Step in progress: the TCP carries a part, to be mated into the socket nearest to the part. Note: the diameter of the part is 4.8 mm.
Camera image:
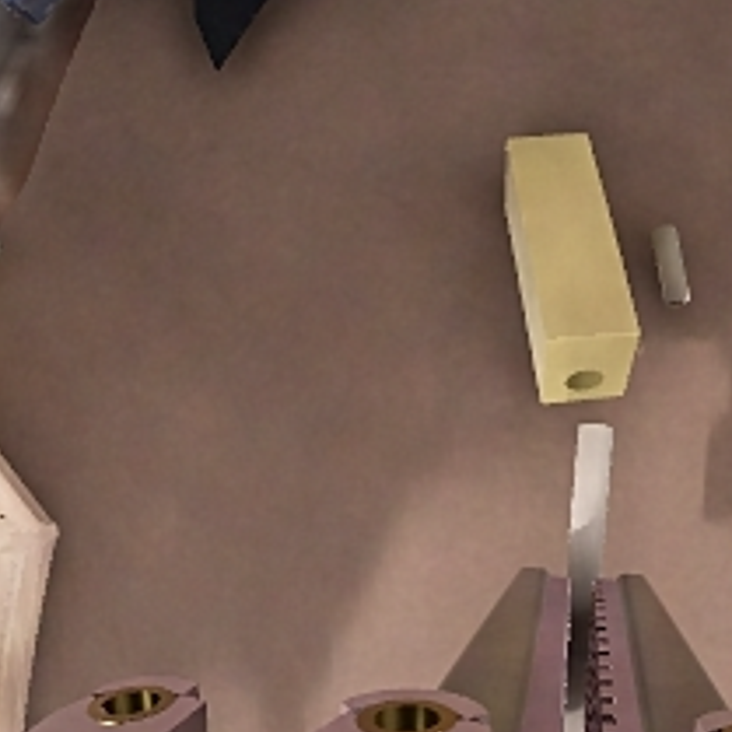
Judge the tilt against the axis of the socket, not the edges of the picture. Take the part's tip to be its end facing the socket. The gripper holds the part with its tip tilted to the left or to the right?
The tip is tilted to the right.
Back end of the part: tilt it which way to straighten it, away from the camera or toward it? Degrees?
Toward the camera, 11°
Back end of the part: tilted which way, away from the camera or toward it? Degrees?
Away from the camera, 11°
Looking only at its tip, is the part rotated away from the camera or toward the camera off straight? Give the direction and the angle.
Toward the camera, 11°
